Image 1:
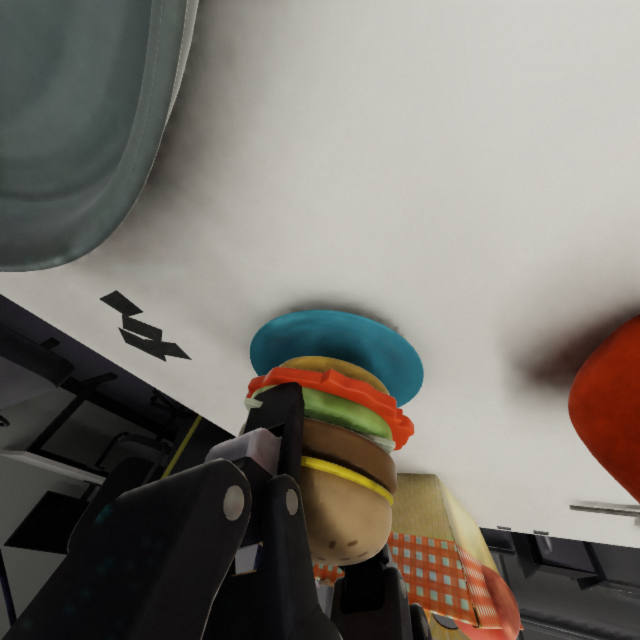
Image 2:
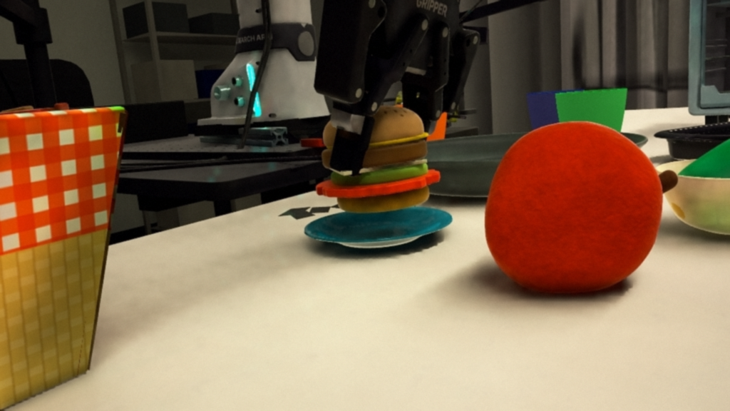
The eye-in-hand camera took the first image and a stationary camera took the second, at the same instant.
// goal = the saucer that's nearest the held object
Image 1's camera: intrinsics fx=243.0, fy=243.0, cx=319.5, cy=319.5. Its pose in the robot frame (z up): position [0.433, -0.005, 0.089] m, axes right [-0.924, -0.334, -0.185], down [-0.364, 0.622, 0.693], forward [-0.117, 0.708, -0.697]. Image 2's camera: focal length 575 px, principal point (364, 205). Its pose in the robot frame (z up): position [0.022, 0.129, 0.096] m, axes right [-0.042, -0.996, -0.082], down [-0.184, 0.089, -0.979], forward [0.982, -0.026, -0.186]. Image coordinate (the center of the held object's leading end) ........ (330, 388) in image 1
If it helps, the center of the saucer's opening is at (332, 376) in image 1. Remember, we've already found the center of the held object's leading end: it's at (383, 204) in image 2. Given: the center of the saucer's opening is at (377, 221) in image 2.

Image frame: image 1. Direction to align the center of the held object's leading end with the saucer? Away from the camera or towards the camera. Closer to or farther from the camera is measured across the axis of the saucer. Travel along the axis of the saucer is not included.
Away
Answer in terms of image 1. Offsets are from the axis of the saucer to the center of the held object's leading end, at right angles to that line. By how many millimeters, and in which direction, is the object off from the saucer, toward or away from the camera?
5.2 mm toward the camera
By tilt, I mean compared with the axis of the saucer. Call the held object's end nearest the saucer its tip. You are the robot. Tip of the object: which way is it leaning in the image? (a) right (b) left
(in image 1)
a
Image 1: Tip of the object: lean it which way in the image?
Left
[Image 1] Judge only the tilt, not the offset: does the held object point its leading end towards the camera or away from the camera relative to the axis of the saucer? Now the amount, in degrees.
1° towards
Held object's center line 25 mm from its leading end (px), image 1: (320, 437)
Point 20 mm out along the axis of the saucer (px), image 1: (327, 409)
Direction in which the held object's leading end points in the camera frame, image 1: [0.21, -0.70, 0.69]
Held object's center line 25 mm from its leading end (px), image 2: (380, 167)
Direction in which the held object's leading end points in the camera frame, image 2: [0.10, 0.98, 0.16]
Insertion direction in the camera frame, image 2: [0.08, 0.98, 0.19]
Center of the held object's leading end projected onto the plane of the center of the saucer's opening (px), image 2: (385, 220)
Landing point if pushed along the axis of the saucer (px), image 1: (333, 371)
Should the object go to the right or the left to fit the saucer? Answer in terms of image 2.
It should go to the left.
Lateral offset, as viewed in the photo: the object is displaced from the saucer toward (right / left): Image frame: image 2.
Right
